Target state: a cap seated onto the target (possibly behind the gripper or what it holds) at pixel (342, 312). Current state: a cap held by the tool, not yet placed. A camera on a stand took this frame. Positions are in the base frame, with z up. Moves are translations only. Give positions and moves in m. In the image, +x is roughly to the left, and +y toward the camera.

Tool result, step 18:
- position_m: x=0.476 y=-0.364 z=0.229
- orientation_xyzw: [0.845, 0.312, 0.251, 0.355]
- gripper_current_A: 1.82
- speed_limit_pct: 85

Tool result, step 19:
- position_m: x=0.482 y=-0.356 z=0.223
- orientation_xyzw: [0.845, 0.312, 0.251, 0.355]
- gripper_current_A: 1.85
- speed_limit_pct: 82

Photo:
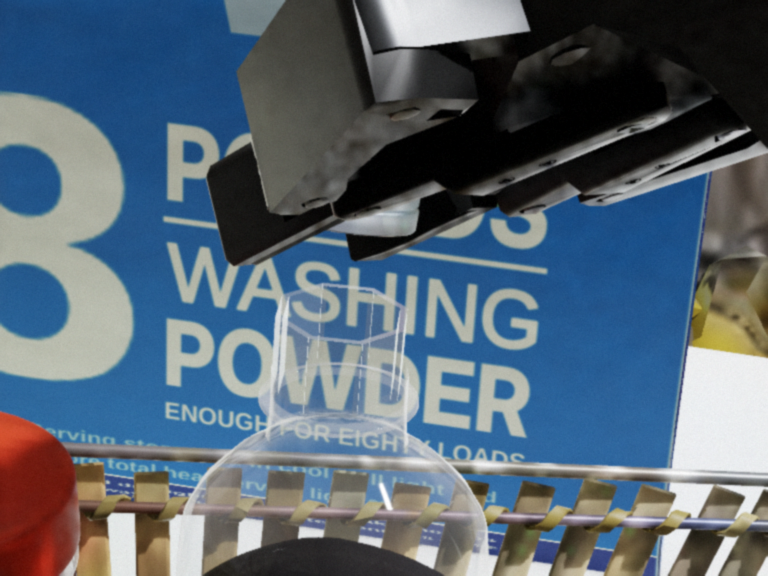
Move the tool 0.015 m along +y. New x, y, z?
x=0.482 y=-0.341 z=0.223
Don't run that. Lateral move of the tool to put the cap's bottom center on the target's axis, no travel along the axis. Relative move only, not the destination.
x=-0.004 y=0.024 z=0.000
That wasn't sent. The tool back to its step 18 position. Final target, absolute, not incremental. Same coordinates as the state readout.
x=0.476 y=-0.364 z=0.229
